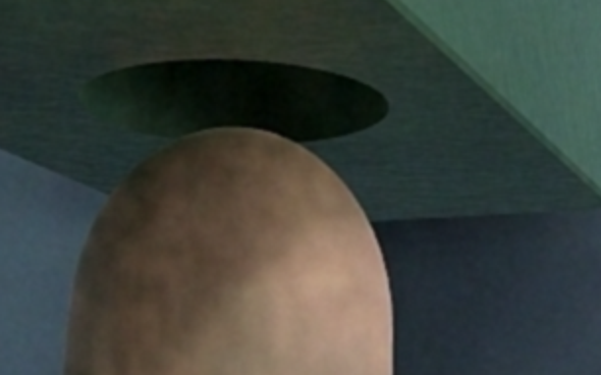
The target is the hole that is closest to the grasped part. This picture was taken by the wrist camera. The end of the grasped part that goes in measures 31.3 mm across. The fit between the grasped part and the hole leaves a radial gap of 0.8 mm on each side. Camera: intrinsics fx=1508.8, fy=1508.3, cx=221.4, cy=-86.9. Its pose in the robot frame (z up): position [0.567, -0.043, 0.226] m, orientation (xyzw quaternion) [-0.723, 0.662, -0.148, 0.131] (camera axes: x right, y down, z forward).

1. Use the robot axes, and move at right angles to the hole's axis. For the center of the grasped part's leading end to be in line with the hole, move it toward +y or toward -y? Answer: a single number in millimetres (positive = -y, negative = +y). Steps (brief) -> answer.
Move to the right ≈ -0.7 mm, along [0.04, -1.00, 0.04]
Move further from the camera ≈ 3.4 mm, along [0.00, -0.04, -1.00]
y: -0.7 × -1.0 + 3.4 × -0.04 = 0.6 mm
Answer: -0.6
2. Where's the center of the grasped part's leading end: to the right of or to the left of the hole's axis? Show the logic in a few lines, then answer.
Leading end at (239, 135), hole at (233, 105)
Gap along the axis ≈ 4.1 mm
Pushed straight in, it lands at (240, 97)
Its miss has a component of 6.9 px to the right
Scale that way ≈ 9.52 px/mm
Offset = 6.9 / 9.52 = 0.7 mm
Answer: Right
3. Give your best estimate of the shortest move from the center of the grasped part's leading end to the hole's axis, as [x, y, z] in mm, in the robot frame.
[0.0, 0.6, -3.4]
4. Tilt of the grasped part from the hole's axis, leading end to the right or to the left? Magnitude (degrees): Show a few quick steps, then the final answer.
Leading end at (239, 135)
20 mm back along its center line: (228, 331)
If it were straight, that would be at (232, 335)
The difference has a component of 3.7 px to the left
At about 10.3 px/mm, that's 3.7 / 10.3 = 0.4 mm
Its tail end leans asin(0.4 / 20) = 1° that way, so its leading end points to the right
Answer: 1° right
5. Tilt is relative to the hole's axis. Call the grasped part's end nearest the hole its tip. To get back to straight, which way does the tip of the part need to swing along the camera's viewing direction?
Toward the camera
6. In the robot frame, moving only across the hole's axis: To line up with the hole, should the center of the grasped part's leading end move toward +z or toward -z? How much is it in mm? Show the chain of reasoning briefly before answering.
Move to the right ≈ -0.7 mm, along [0.04, -1.00, 0.04]
Move further from the camera ≈ 3.4 mm, along [0.00, -0.04, -1.00]
z: -0.7 × 0.04 + 3.4 × -1.0 = -3.4 mm
Answer: 3.4 mm -z
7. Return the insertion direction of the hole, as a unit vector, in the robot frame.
[1.00, 0.04, 0.00]
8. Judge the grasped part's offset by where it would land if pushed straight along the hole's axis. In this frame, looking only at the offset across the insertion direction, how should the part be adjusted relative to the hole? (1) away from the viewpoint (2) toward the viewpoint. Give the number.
1
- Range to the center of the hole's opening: 16.1 cm
